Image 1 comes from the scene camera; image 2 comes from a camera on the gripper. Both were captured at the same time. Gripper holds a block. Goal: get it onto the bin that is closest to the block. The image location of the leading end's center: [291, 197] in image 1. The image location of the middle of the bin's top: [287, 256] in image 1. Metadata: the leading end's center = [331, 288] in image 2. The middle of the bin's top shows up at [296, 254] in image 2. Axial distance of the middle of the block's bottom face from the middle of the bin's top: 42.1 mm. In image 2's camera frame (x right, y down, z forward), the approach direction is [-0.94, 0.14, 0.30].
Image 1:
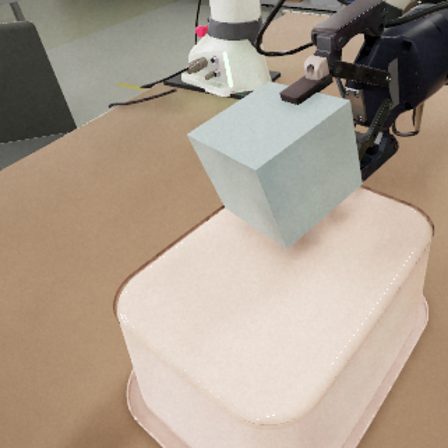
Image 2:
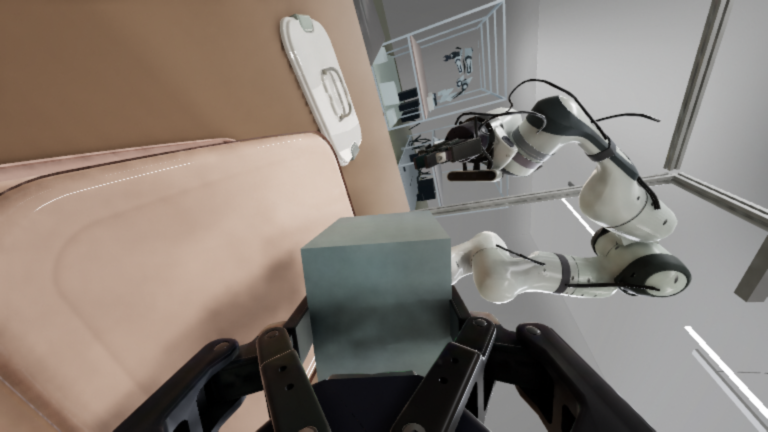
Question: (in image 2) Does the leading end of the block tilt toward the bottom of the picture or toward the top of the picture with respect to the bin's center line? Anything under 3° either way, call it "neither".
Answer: neither

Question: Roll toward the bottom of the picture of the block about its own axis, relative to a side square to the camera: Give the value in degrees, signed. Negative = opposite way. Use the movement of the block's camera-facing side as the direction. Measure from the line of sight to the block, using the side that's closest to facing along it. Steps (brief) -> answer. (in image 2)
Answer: Across its leading end, its midline runs from [324, 228] to [337, 342]
Square to the camera, that would run from [331, 228] to [330, 356]
So it's rolled about 26° toward the bottom of the picture
Final answer: 26

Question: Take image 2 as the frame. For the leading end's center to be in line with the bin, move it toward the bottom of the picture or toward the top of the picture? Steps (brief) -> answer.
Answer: Leading end at [331, 288], bin at [296, 254]
Gap along the axis ≈ 42.1 mm
Pushed straight on, it lands at [283, 290]
Its miss has a component of 35.0 px toward the bottom of the picture
Scale that way ≈ 1.24 px/mm
Offset = 35.0 / 1.24 = 28.2 mm
Final answer: Up

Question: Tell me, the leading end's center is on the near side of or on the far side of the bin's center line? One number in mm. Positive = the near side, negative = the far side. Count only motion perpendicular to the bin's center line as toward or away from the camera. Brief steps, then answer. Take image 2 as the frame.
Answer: Image 2: leading end at [331, 288], bin at [296, 254]
Image 1: leading end at [291, 197], bin at [287, 256]
Let g be the gap along the axis, d the offset away from image 2's camera, and s the offset downward in image 2
s ≈ 28.3 mm
In image 2 it looks 22.2 mm out along the axis: 0.79 g + 0.61 d - 0.05 s = 22.2
In image 1 it looks 4.9 mm across the axis (right is positive): -0.94 d - 0.34 s = 4.9
Solving: g = 41.8 mm, d = -15.4 mm
Final answer: 15.4

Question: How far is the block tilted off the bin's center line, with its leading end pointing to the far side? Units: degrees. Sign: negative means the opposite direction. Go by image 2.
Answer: -15

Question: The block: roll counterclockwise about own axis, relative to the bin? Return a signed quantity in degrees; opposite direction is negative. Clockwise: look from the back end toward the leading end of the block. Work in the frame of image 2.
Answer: -12
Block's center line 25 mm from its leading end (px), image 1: [283, 175]
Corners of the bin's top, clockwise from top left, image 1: [123, 298], [292, 169], [423, 220], [277, 413]
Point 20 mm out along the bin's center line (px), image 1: [286, 240]
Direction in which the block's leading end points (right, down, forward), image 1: [0.27, 0.64, 0.72]
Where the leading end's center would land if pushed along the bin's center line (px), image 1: [291, 232]

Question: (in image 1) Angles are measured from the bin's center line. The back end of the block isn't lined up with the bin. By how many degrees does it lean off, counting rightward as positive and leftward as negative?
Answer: -15°

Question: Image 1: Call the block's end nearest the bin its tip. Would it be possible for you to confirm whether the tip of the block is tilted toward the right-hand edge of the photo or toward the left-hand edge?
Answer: It is tilted toward the right-hand edge.
